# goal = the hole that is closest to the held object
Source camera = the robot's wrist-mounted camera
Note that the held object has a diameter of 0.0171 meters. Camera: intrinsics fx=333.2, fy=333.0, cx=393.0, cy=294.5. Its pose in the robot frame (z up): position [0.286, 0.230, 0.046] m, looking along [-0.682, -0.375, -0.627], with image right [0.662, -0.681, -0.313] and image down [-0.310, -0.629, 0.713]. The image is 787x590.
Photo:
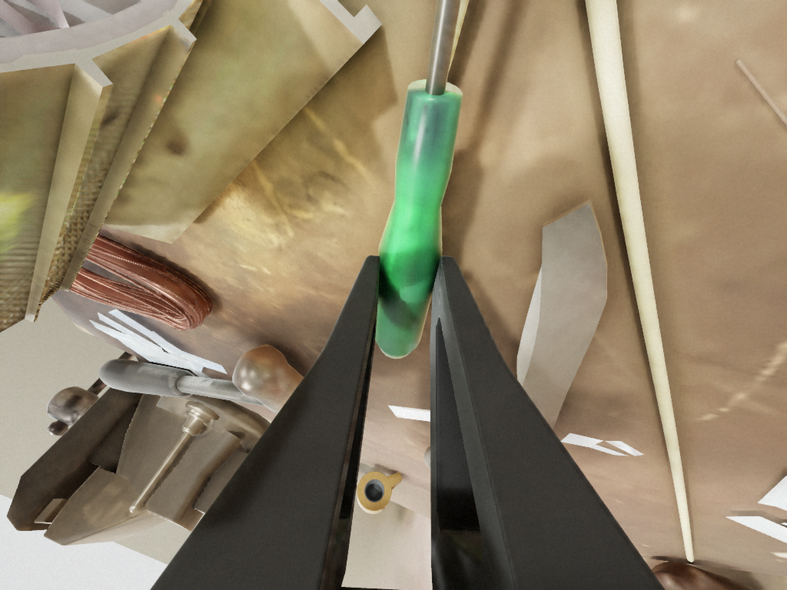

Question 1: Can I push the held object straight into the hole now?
Not yet. Swing the held object's tail end 3° toward the top of the picture, pivoting on its leading end. Shift the held object 3 mm to the right and 7 mm toward the bottom of the picture. Then slide it straight in.

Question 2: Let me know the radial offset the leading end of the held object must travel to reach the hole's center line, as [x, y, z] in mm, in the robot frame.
[3.1, -3.8, 5.9]

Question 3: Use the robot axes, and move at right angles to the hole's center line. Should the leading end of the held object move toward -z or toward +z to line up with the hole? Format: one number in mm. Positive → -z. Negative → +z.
-6

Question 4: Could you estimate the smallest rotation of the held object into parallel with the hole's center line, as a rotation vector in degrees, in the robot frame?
[-2, 3, 0]
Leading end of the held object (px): [395, 345]
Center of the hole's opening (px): [374, 490]
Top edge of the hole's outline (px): [374, 480]
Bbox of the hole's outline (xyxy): [365, 480, 383, 501]
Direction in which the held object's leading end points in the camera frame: [-0.07, 0.59, 0.80]

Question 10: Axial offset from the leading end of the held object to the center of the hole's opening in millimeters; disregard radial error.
Hard to tell when looking along the axis: about 232 to 270 mm. A look from the side would help.
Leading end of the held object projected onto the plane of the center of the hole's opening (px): [371, 482]
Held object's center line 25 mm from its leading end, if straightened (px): [402, 305]
